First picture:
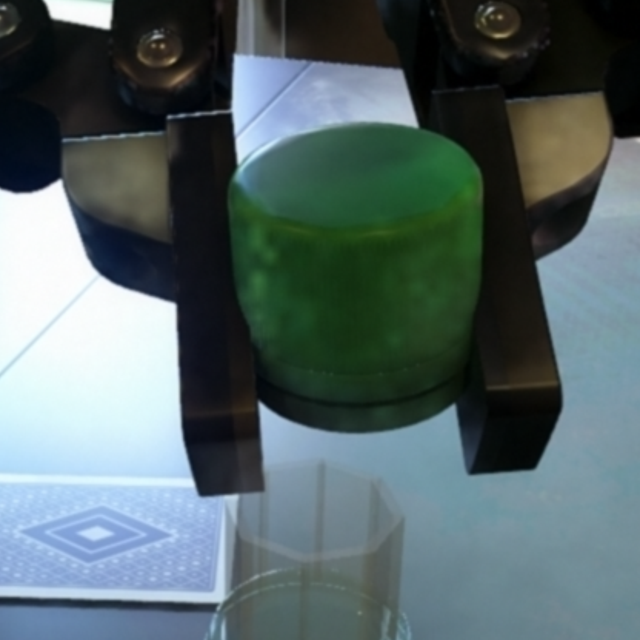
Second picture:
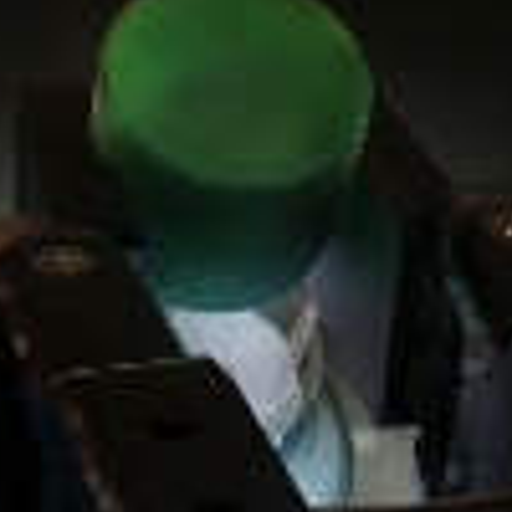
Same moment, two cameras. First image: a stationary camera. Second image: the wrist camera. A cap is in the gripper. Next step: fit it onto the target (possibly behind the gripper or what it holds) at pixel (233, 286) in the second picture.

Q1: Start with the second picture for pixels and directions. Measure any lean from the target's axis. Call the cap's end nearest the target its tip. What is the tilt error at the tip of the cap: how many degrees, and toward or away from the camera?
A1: 7° toward the camera
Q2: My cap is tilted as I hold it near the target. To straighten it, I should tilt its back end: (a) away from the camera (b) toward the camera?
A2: b
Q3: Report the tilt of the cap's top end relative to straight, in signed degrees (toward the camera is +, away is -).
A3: -7°
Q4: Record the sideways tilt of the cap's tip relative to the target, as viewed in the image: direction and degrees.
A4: Left, 2°
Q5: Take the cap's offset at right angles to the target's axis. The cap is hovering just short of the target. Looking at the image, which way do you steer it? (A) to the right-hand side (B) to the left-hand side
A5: A
